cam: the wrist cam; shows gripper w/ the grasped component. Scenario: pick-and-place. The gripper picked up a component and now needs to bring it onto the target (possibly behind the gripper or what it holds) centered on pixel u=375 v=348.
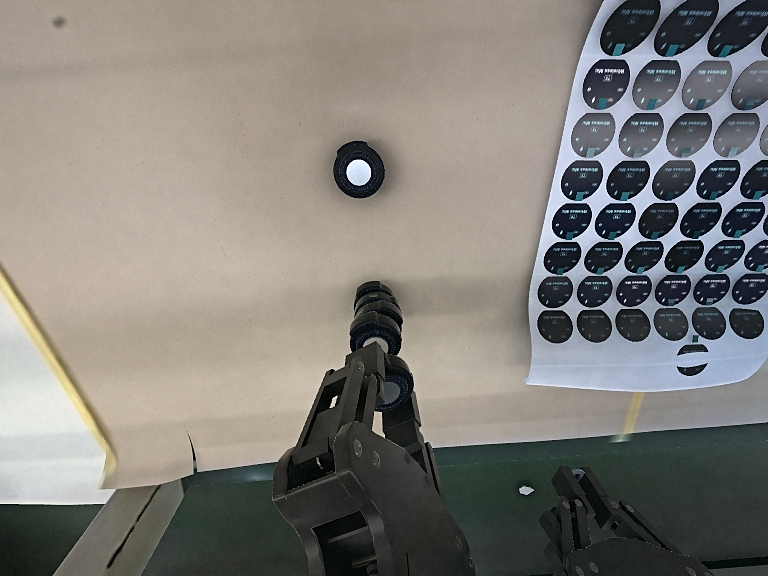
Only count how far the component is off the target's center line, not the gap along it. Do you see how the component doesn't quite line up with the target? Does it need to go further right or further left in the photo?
It needs to go further left.
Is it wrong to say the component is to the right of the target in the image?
No
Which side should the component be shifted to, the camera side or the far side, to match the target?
The camera side, 6 mm.
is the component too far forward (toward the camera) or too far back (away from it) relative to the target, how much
too far back, 6 mm
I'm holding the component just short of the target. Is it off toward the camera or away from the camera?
It's off away from the camera.
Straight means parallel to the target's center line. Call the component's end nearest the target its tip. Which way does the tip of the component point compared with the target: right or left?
Left
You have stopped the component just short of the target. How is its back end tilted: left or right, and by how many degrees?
Right, 8.1°
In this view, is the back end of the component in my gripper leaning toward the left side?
No
